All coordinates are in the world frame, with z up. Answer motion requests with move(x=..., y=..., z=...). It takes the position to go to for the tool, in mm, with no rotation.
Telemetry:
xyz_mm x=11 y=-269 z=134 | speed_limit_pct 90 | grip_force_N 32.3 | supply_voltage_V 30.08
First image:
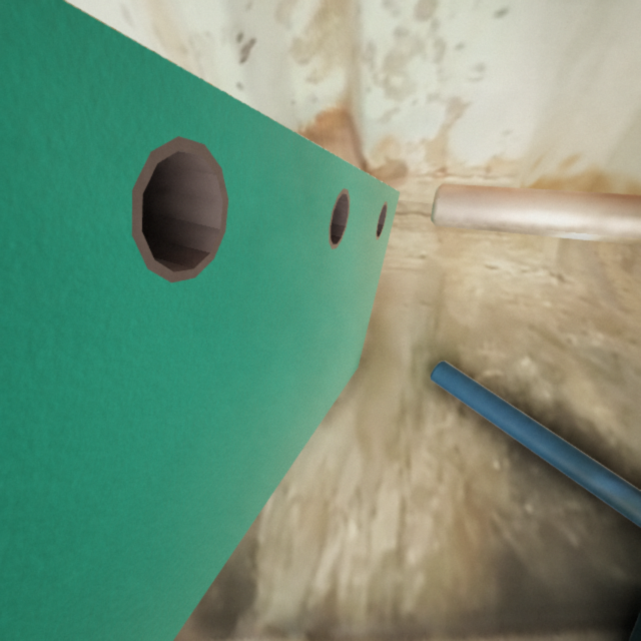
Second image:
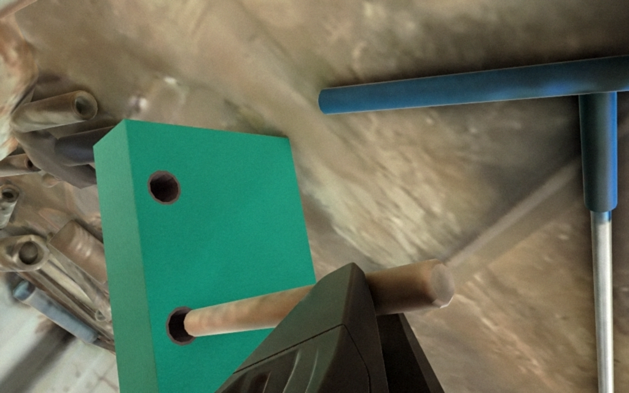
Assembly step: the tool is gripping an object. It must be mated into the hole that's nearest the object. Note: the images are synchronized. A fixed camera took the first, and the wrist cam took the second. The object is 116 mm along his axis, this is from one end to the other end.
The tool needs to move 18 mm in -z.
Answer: move(x=11, y=-269, z=116)
